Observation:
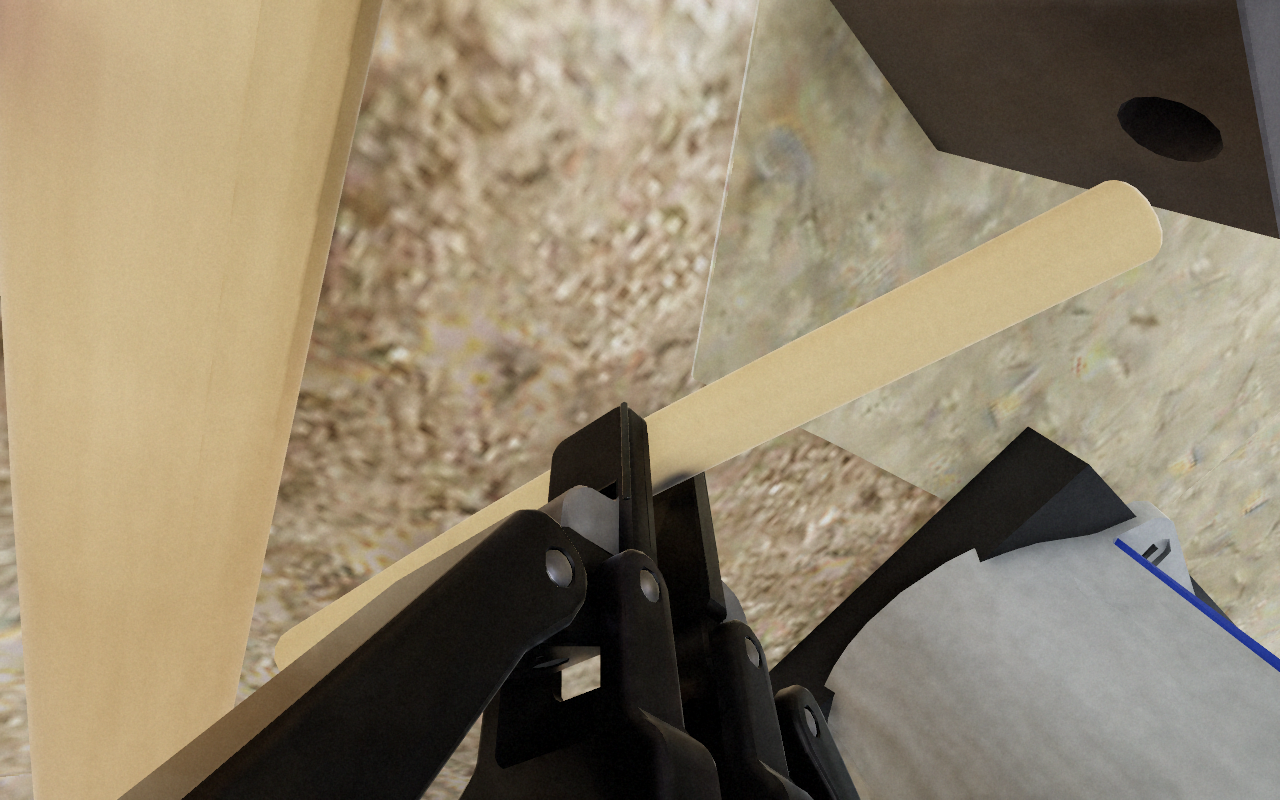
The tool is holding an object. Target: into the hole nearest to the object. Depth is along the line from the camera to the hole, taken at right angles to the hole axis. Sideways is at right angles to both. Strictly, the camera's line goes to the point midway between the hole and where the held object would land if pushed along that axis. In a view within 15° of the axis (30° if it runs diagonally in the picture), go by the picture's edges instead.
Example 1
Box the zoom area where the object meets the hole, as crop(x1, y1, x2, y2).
crop(600, 0, 1280, 680)
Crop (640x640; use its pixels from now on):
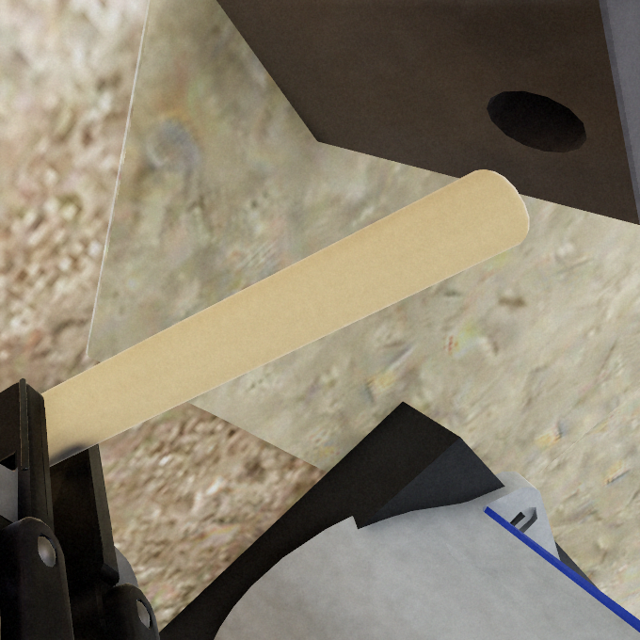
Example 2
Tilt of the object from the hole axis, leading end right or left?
Right
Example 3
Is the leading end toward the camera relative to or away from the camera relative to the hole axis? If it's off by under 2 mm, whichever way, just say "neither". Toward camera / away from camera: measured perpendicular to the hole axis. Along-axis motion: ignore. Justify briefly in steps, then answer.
Leading end at [506, 202], hole at [534, 122]
Gap along the axis ≈ 13.5 mm
Pushed straight in, it lands at [575, 128]
Its miss has a component of 12.4 px toward the camera
Scale that way ≈ 3.74 px/mm
Offset = 12.4 / 3.74 = 3.3 mm
Answer: Toward
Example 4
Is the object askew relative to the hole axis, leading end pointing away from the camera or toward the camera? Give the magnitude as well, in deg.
2° toward
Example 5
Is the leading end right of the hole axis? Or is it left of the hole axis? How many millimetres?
5.2 mm right
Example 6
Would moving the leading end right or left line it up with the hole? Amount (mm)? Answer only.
5.2 mm left
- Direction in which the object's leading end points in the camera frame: [0.79, -0.46, -0.41]
